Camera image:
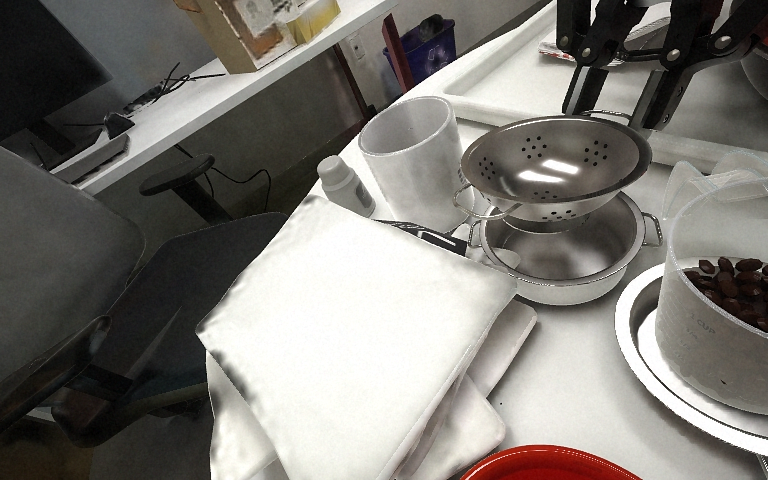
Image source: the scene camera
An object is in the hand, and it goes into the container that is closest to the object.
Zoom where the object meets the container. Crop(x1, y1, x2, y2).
crop(390, 30, 660, 300)
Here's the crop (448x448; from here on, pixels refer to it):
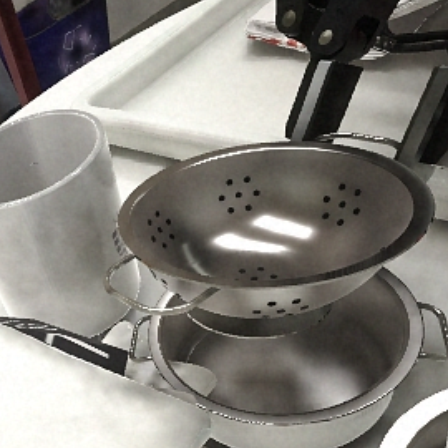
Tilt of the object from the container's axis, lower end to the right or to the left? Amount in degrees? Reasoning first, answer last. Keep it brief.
Lower end at (253, 292)
30 mm back along its center line: (257, 228)
If it were straight, that would be at (250, 235)
The difference has a component of 6.8 px to the right
At about 3.02 px/mm, that's 6.8 / 3.02 = 2.3 mm
Its upper end leans asin(2.3 / 30) = 4° that way, so its lower end points to the left
Answer: 4 degrees left
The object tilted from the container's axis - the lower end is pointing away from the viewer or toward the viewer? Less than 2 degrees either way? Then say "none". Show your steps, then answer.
Lower end at (253, 292)
30 mm back along its center line: (257, 228)
If it were straight, that would be at (250, 235)
The difference has a component of 6.9 px away from the viewer
At about 1.75 px/mm, that's 6.9 / 1.75 = 3.9 mm
Its upper end leans asin(3.9 / 30) = 7° that way, so its lower end points toward the viewer
Answer: Toward
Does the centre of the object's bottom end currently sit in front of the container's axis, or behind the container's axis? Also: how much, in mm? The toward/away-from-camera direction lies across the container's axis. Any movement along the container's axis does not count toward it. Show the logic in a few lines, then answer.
Lower end at (253, 292), container at (271, 322)
Gap along the axis ≈ 14.6 mm
Pushed straight in, it lands at (254, 317)
Its miss has a component of 5.8 px away from the viewer
Scale that way ≈ 1.77 px/mm
Offset = 5.8 / 1.77 = 3.3 mm
Answer: 3.3 mm behind
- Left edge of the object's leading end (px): (180, 294)
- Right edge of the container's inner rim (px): (406, 315)
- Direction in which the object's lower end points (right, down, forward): [0.26, 0.73, 0.63]
